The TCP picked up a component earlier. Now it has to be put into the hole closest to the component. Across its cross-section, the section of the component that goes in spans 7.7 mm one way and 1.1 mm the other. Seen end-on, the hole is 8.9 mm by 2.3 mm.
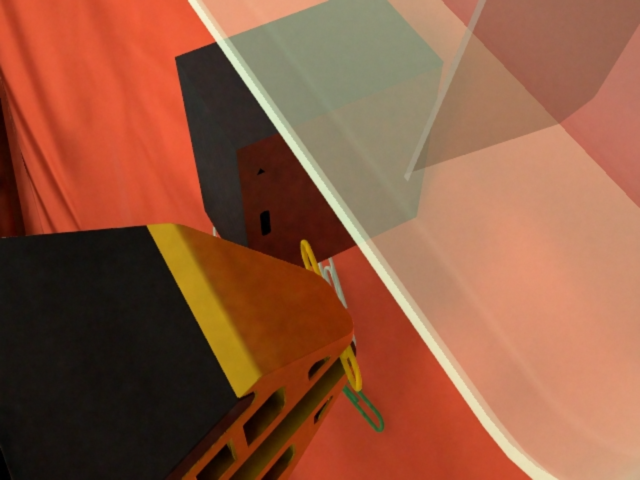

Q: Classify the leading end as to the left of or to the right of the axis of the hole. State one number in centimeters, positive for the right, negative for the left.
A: 0.4

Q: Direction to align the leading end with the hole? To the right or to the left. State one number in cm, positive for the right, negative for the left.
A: -0.4

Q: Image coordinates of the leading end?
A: (302, 242)

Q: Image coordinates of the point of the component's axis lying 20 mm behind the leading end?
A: (333, 321)

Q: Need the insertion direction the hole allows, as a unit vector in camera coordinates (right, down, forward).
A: [-0.49, -0.72, 0.49]

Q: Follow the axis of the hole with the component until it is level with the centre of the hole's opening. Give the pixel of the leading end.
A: (283, 214)

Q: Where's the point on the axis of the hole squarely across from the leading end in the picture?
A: (283, 251)

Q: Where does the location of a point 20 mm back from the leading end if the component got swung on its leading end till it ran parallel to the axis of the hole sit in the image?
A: (349, 314)

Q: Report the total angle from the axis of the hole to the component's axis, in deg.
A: 10°
